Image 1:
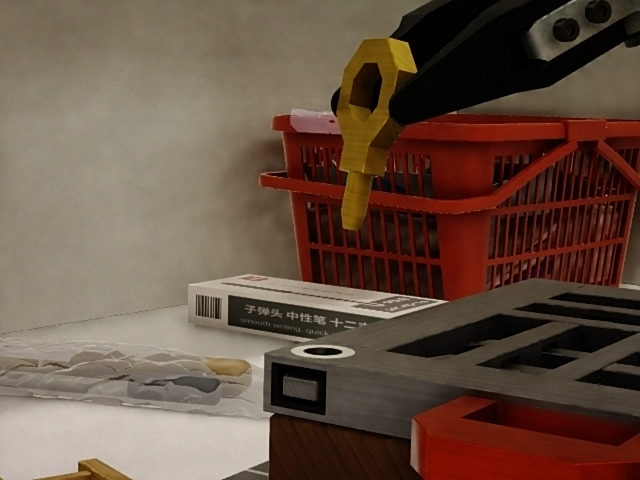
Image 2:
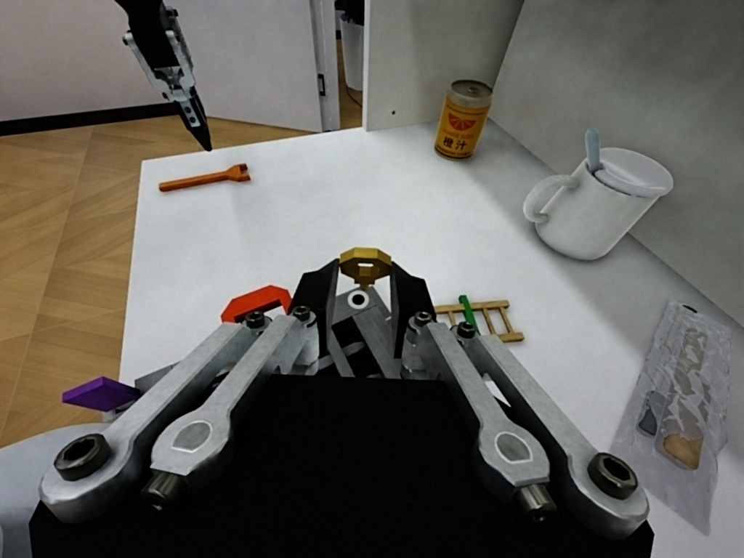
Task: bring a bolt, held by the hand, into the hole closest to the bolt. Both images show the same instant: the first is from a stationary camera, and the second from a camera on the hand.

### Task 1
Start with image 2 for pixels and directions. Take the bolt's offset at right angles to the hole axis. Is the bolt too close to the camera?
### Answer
Yes.
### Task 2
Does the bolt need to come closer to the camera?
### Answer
No.
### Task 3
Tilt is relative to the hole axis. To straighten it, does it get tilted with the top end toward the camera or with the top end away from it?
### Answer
Top away
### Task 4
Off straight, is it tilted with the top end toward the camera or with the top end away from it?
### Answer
Top toward
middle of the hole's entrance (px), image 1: (323, 351)
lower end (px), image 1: (350, 229)
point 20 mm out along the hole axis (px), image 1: (325, 267)
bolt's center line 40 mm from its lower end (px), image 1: (382, 63)
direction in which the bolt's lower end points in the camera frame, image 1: [-0.19, 0.98, 0.04]
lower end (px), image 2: (364, 288)
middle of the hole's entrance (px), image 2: (358, 299)
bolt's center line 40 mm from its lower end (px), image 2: (365, 258)
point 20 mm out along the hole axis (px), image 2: (358, 284)
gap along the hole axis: 28.0 mm
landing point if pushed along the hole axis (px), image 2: (363, 310)
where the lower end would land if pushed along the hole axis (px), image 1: (347, 345)
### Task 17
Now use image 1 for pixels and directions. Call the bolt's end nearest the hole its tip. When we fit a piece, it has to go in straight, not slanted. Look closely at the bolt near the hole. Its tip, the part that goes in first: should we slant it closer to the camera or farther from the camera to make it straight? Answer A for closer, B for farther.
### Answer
B
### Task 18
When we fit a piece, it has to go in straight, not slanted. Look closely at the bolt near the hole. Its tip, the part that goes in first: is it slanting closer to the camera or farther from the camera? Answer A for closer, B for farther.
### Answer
A
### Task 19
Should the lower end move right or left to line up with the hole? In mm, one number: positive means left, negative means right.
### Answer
5.7
